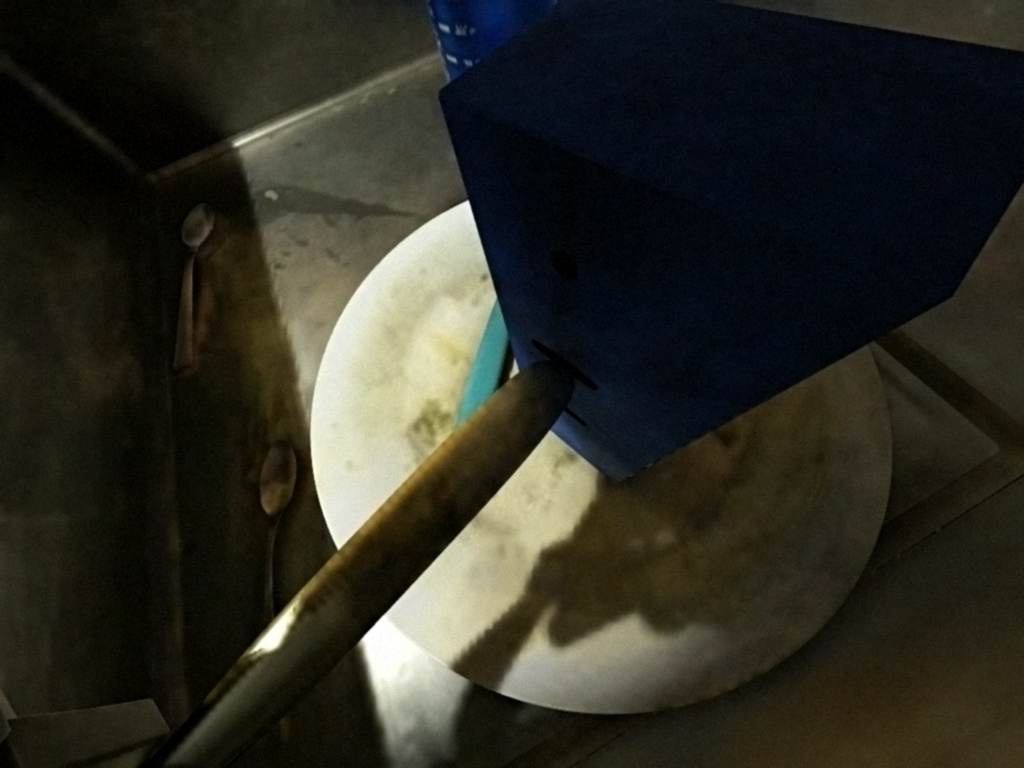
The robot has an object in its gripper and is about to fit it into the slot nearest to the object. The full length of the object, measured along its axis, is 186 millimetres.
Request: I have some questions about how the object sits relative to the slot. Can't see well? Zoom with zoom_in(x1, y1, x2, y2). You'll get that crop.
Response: zoom_in(380, 330, 660, 610)
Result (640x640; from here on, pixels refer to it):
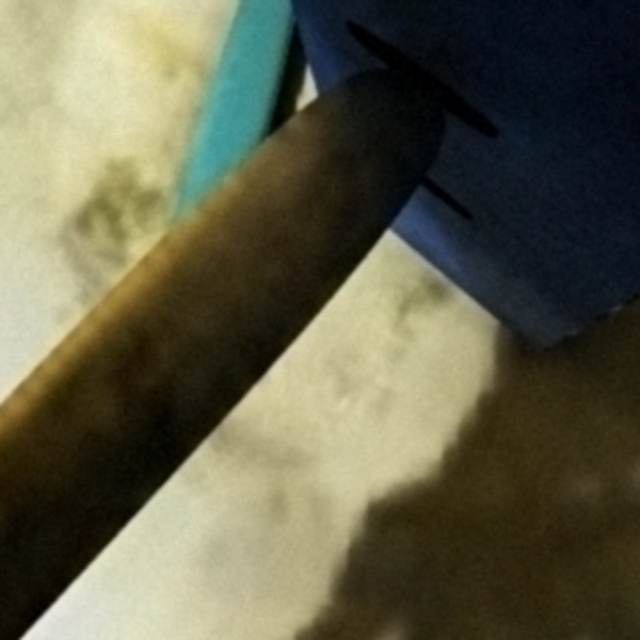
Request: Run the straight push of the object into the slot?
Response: No. Swing the object's rear end 6° away from the camera, pivoting on its leading end. Then push it straight in.
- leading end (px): (418, 84)
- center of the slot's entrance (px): (418, 78)
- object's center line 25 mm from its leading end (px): (259, 250)
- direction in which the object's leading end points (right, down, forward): [0.68, -0.67, 0.29]
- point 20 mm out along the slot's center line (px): (295, 211)
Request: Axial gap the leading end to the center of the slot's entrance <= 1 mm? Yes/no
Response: yes
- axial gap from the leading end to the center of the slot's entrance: 1 mm
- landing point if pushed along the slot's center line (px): (422, 80)
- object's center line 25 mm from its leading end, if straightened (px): (261, 255)
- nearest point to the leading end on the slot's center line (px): (415, 82)
